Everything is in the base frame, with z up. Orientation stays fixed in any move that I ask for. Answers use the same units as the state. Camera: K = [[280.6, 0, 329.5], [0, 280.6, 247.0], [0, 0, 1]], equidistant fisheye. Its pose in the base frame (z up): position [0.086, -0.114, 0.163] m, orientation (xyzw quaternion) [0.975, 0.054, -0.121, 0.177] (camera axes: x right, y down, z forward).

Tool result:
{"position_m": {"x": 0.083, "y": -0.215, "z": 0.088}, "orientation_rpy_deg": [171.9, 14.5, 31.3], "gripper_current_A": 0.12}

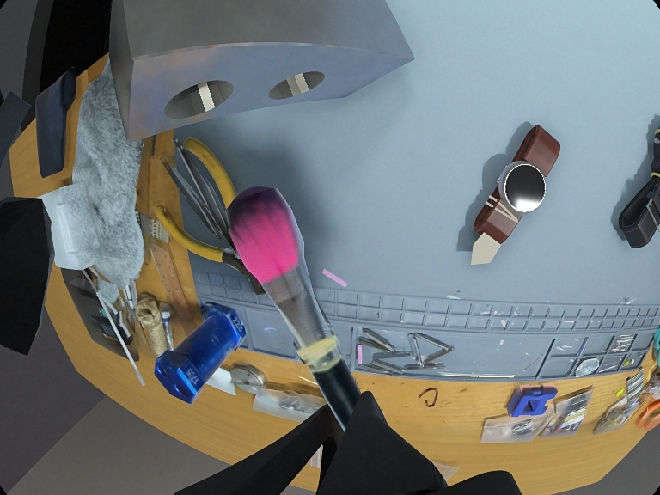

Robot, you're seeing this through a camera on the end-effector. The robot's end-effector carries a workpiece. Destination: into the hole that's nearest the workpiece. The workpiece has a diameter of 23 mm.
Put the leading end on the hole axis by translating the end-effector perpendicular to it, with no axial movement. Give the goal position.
{"x": 0.084, "y": -0.214, "z": 0.099}
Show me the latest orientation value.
[171.9, 14.5, 31.3]
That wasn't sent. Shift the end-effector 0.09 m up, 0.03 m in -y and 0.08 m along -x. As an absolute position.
{"x": 0.003, "y": -0.245, "z": 0.178}
